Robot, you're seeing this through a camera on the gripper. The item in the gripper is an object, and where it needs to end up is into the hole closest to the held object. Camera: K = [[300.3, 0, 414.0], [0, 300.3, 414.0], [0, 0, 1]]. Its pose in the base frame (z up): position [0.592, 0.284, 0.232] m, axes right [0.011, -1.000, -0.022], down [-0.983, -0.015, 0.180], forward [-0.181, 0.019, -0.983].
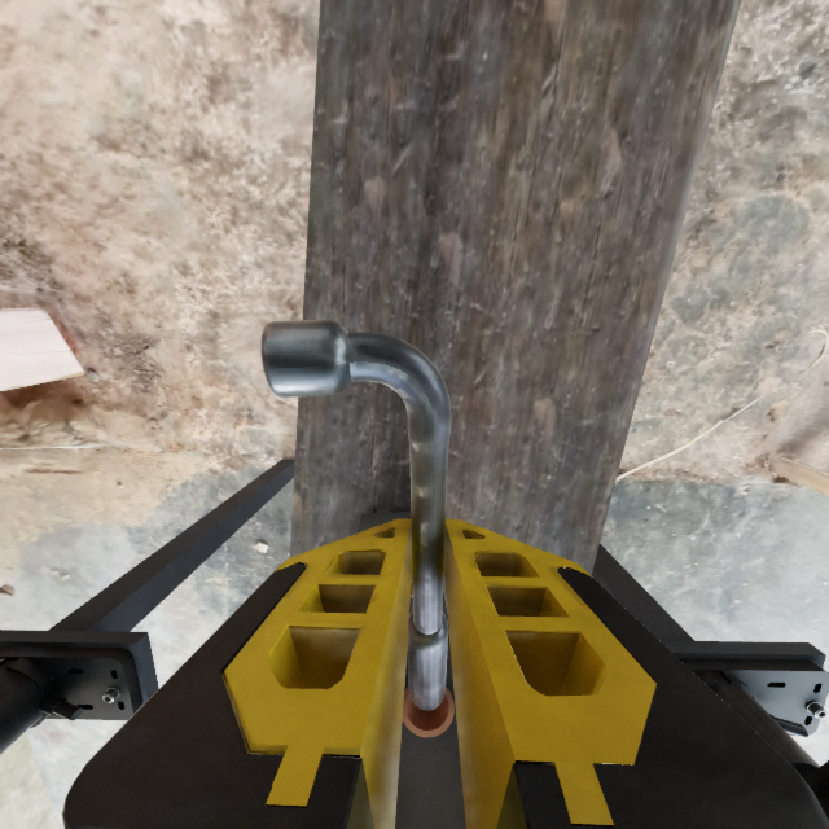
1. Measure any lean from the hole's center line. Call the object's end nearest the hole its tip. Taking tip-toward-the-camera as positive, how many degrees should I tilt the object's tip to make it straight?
13 degrees

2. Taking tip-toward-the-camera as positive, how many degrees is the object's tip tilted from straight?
-13 degrees

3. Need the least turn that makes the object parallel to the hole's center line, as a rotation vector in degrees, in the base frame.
[0, 13, -1]

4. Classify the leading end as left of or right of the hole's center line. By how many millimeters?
0.0 mm

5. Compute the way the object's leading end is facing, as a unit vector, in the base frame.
[-0.98, -0.04, -0.22]

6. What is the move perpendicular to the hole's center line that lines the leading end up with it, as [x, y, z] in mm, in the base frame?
[0.0, 0.1, 4.1]

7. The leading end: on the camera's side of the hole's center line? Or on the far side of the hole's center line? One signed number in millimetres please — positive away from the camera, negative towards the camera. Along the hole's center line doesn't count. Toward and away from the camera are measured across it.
4.1

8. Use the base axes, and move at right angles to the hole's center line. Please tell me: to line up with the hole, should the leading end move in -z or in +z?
+z

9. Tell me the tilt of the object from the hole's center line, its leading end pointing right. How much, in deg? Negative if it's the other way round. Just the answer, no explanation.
1
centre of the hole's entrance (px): (427, 705)
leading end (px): (427, 688)
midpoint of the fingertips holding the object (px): (428, 533)
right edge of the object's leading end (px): (445, 688)
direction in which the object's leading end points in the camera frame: [0.03, 0.92, 0.39]
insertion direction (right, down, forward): [0.01, 0.98, 0.18]
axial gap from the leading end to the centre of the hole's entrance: 2.2 mm
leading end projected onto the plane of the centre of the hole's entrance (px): (427, 692)
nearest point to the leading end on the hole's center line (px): (427, 700)
